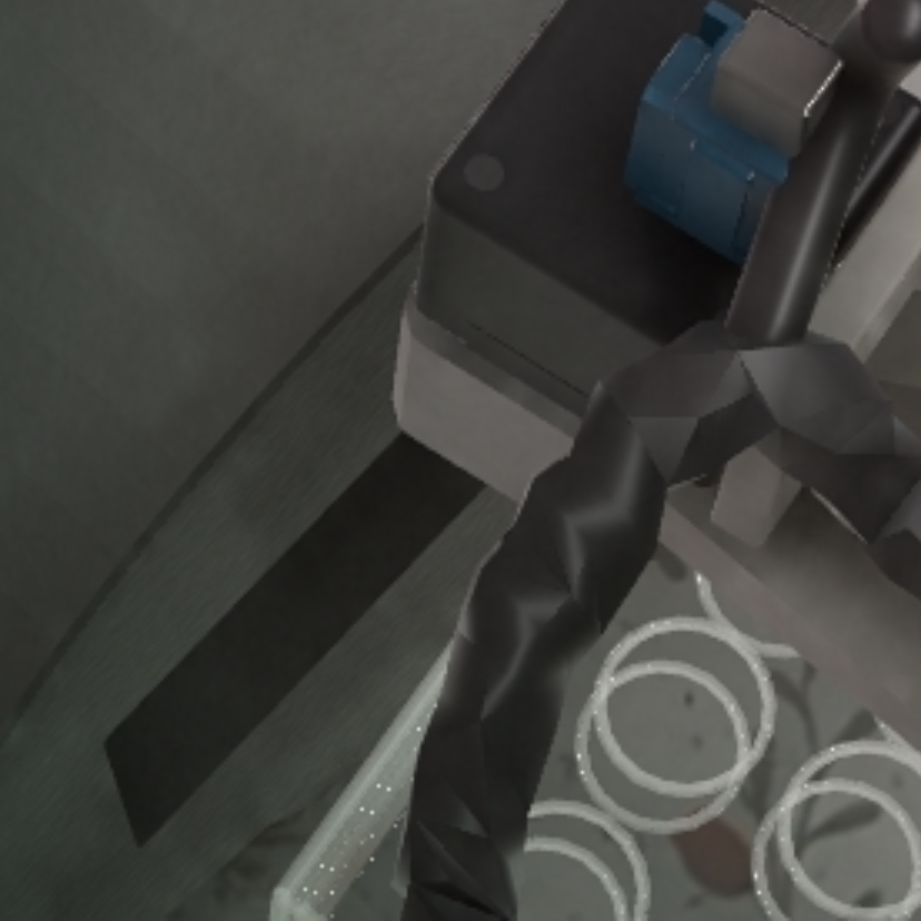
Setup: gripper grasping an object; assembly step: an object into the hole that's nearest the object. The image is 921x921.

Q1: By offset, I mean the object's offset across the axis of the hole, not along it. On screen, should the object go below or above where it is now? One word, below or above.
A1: above
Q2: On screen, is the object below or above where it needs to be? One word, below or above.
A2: below
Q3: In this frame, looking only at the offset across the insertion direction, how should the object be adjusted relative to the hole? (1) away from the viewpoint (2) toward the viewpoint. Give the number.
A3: 2
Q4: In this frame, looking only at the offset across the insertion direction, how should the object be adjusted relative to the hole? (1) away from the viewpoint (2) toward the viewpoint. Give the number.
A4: 2
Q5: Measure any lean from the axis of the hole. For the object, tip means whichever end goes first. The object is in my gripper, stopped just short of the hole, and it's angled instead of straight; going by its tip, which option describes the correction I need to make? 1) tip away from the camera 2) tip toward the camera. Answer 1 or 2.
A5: 1
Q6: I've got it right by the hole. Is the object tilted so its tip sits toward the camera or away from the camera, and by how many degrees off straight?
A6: Tip toward the camera, 6°
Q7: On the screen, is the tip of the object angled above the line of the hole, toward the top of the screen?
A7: No
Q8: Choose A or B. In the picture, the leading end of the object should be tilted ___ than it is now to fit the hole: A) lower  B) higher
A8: B
